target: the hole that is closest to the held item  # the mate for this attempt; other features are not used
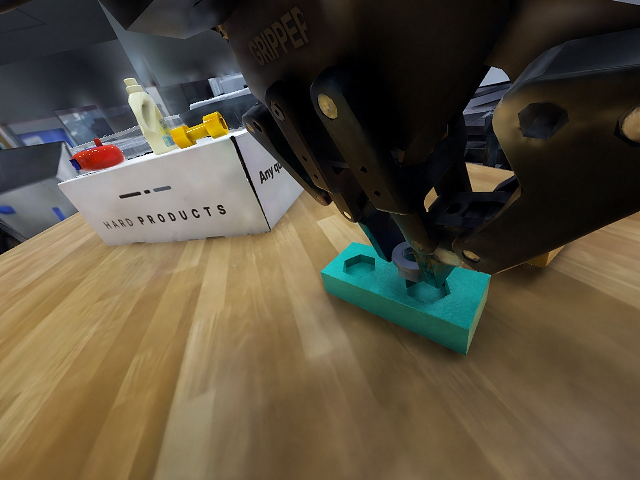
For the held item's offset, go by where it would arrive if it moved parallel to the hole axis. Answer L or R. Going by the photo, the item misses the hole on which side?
L

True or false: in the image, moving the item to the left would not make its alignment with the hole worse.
False

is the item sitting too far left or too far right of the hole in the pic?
too far left

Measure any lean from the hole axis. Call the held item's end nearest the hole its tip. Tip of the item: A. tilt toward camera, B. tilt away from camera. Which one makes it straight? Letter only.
A

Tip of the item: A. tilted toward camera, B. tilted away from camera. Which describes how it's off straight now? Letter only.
B

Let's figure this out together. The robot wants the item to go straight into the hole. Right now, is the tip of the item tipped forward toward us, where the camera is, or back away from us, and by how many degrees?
Back away from us, 4 degrees.

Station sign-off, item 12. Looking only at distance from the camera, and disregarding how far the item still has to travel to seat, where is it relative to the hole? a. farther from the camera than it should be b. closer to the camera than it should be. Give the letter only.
a

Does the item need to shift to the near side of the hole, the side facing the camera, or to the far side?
near
